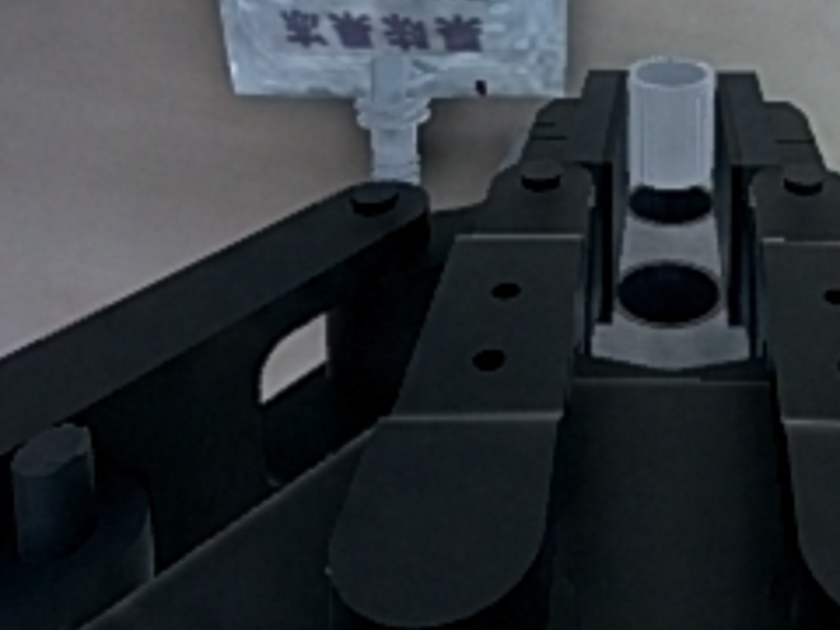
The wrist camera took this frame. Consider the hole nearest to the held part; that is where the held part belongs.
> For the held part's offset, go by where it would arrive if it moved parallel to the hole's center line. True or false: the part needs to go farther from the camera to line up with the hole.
True

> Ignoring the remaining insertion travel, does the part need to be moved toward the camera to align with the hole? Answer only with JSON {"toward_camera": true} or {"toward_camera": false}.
{"toward_camera": false}

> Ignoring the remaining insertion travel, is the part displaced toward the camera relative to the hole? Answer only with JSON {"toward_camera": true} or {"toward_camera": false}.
{"toward_camera": true}
